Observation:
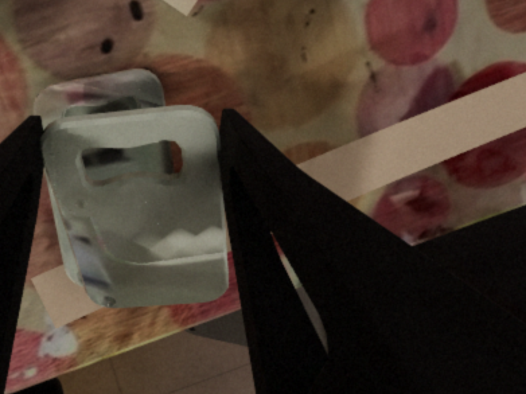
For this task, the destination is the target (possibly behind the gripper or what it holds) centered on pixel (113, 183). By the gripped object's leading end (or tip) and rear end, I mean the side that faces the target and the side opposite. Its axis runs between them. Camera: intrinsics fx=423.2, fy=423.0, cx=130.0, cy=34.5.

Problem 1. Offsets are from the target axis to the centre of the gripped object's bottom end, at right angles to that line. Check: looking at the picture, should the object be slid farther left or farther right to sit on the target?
Farther left
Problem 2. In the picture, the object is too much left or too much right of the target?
Too much right
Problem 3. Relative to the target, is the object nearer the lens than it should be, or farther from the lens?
Nearer
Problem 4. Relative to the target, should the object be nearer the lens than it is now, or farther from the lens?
Farther
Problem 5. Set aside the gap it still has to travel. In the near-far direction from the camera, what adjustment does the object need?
Move it farther from the camera.
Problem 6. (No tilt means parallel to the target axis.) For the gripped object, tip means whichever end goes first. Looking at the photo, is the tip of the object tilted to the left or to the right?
To the right.
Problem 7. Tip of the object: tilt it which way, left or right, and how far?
13° to the left
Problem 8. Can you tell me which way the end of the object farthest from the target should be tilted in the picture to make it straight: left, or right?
Right
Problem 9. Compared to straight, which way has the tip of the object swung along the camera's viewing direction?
Toward the camera
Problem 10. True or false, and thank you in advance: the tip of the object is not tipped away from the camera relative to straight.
True
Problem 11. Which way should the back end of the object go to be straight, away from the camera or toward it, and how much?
Toward the camera, 16 degrees.
